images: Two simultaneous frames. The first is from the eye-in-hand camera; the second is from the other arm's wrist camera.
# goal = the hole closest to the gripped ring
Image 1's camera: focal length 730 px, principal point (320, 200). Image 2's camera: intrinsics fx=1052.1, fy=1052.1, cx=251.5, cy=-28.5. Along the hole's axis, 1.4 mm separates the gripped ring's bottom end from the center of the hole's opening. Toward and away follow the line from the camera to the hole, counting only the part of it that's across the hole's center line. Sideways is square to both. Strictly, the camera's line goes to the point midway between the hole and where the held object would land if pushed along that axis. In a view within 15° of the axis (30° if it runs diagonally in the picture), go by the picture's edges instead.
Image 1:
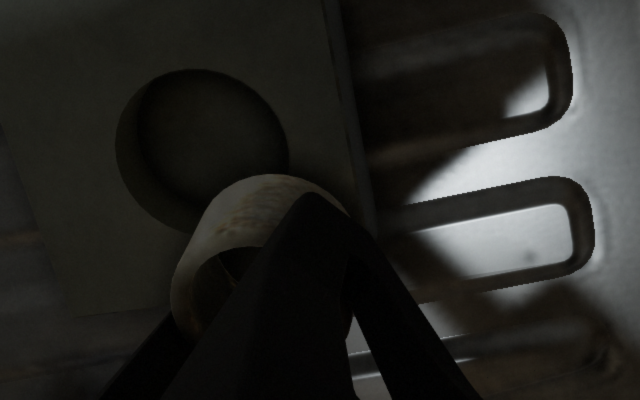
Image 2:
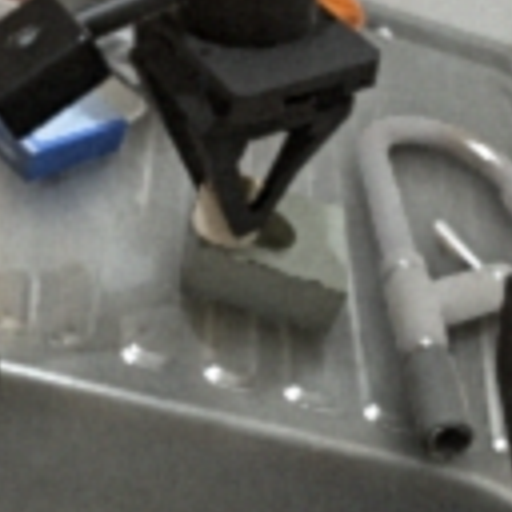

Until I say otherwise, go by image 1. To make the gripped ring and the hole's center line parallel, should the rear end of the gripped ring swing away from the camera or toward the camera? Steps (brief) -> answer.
Leading end at (279, 244)
10 mm back along its center line: (270, 274)
If it were straight, that would be at (271, 269)
The difference has a component of 5.2 px away from the camera
At about 5.17 px/mm, that's 5.2 / 5.17 = 1.0 mm
Its rear end leans asin(1.0 / 10) = 6° that way, so its leading end points toward the camera
Answer: Toward
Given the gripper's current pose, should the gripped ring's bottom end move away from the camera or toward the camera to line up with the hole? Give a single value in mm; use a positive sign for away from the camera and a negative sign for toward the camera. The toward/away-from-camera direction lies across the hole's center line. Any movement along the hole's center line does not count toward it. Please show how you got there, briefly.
Image 1: leading end at (279, 244), hole at (201, 156)
Image 2: leading end at (224, 226), hole at (263, 226)
Let g be the gap along the axis, d the offset away from image 1's camera, and s the offset to the right in image 1
s ≈ 19.5 mm
In image 1 it looks 4.7 mm out along the axis: 0.4 g + 0.9 d - 0.17 s = 4.7
In image 2 it looks -7.0 mm out along the axis: 0.82 g + 0.24 d - 0.52 s = -7.0
Solving: g = 1.4 mm, d = 8.3 mm
Answer: -8.3
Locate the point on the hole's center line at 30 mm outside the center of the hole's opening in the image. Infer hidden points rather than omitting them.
(150, 225)
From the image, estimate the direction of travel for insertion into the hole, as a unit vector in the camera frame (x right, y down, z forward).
[0.09, -0.38, 0.92]
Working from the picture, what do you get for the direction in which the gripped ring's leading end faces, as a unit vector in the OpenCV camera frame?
[0.11, -0.47, 0.88]
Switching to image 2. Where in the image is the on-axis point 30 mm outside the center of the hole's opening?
(286, 174)
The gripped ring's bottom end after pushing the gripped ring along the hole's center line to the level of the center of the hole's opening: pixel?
(223, 228)
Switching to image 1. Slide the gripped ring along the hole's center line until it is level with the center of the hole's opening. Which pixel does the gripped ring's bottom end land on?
(280, 240)
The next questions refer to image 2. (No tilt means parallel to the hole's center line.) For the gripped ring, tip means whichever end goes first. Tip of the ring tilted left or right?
Right
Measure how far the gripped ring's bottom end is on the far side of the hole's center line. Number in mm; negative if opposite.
-13.9
